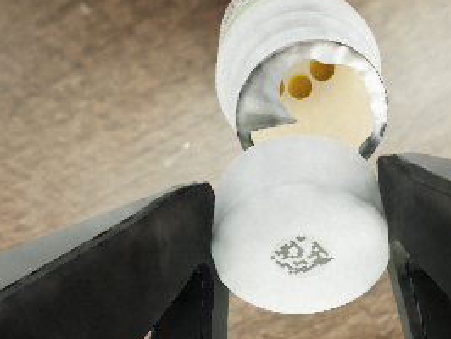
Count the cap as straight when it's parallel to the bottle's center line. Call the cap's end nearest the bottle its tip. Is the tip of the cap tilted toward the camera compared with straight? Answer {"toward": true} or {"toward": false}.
{"toward": true}

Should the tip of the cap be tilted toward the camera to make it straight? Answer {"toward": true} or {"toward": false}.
{"toward": false}

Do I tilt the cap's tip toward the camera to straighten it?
No.

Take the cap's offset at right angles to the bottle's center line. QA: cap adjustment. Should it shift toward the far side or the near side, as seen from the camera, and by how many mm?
Near side, 11.9 mm

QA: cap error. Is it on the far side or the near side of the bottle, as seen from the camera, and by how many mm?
Far side, 11.9 mm

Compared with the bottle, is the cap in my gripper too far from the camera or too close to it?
It's too far from the camera.

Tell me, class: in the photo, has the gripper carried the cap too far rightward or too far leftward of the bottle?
It has carried it too far leftward.

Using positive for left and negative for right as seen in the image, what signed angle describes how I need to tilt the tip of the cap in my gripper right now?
5°
